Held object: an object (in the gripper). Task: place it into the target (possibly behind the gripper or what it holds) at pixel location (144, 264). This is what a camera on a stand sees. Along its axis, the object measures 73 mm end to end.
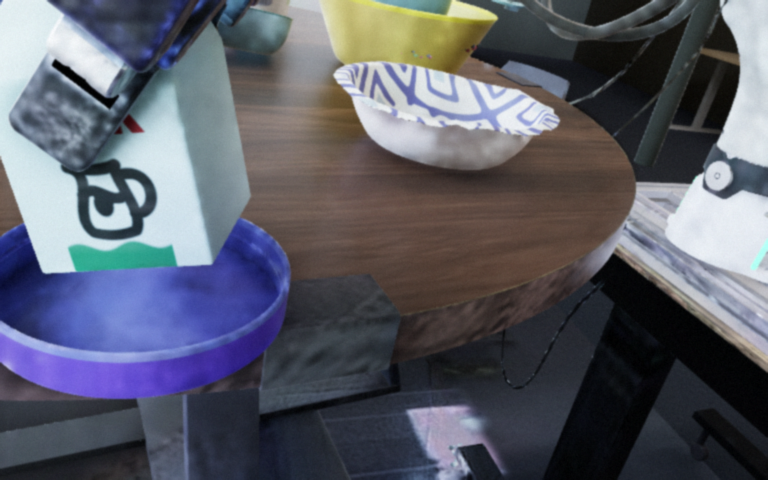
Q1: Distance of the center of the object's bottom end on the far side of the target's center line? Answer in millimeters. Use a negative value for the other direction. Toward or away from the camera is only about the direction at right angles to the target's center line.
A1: 5

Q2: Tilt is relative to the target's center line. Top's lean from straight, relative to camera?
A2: 6° away from the camera.

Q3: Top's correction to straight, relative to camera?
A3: 6° toward the camera.

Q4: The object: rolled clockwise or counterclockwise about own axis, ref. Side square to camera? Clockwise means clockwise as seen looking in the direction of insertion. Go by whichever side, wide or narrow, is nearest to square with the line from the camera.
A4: Clockwise

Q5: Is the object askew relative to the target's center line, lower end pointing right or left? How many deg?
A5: 14 degrees right

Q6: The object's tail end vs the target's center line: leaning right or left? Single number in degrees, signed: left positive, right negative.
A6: 14

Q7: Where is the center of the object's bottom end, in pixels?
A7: (158, 232)

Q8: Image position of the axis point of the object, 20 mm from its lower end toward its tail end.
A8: (142, 173)

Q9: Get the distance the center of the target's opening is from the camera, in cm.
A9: 21.1 cm

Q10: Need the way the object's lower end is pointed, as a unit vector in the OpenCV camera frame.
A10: [0.08, 0.89, 0.44]

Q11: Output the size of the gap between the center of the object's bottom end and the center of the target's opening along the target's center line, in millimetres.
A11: 9

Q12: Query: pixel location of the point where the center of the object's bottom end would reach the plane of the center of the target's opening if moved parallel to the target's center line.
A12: (157, 256)
